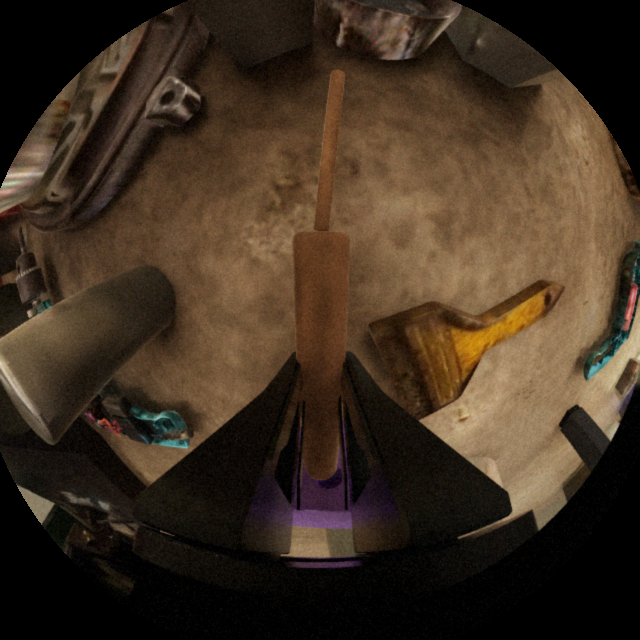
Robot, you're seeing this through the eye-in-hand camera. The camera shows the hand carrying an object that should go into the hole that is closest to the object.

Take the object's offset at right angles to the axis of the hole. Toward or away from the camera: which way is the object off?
Toward the camera
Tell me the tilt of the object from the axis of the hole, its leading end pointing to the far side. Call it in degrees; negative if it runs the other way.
-1
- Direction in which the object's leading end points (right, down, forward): [-0.01, 0.93, 0.37]
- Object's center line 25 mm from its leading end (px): [321, 443]
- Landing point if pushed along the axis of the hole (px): [326, 489]
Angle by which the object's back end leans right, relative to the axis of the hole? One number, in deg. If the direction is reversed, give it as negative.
+8
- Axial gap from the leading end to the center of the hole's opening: 31 mm
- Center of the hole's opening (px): [329, 476]
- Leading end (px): [320, 468]
